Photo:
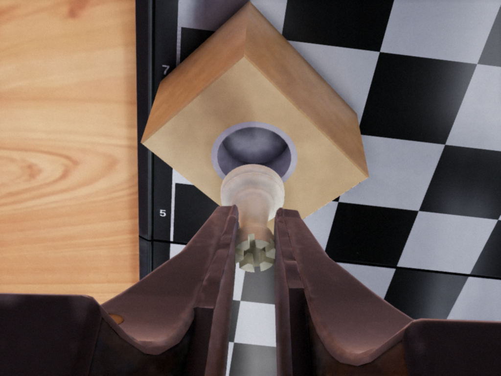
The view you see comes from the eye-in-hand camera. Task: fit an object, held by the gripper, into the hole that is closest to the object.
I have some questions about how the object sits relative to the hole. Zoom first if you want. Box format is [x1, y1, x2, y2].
[110, 100, 340, 330]
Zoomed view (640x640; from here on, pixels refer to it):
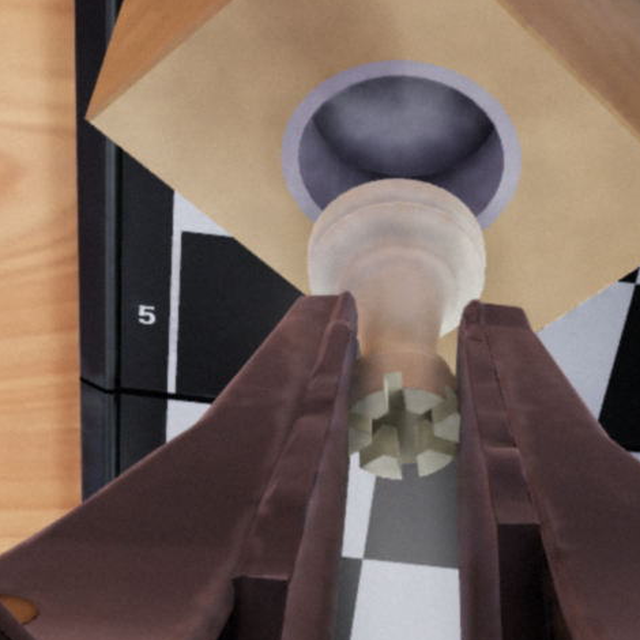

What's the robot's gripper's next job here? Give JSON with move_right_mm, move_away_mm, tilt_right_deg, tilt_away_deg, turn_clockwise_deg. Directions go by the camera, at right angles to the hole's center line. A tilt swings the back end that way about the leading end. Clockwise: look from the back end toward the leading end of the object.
{"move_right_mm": 0.0, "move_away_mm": -4.7, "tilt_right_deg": -3, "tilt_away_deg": 3, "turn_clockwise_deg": 0}

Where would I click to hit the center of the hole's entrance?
[400, 162]

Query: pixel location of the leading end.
[396, 249]

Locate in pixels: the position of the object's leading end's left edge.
[308, 247]

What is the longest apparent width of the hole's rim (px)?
205 px

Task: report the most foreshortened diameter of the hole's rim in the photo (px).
166 px

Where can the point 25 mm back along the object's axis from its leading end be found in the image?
[401, 416]

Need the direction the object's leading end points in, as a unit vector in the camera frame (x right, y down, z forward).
[-0.02, -0.60, 0.80]

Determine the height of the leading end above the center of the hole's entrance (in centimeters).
0.9 cm

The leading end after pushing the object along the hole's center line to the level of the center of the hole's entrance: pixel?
[399, 197]

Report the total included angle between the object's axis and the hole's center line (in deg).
4°
